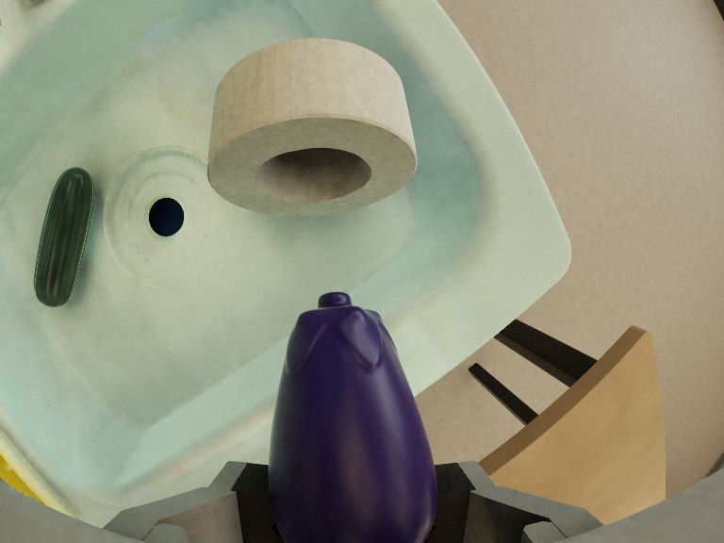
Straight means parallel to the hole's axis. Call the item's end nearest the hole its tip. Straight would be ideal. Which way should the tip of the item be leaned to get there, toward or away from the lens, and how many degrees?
Toward the lens, 3°
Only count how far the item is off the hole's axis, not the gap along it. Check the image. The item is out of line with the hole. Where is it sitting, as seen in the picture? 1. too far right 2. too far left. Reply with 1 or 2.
1
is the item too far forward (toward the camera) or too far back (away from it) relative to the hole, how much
too far forward, 3.0 mm
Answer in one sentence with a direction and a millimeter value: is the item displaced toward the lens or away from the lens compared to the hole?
It is displaced 3.0 mm toward the lens.
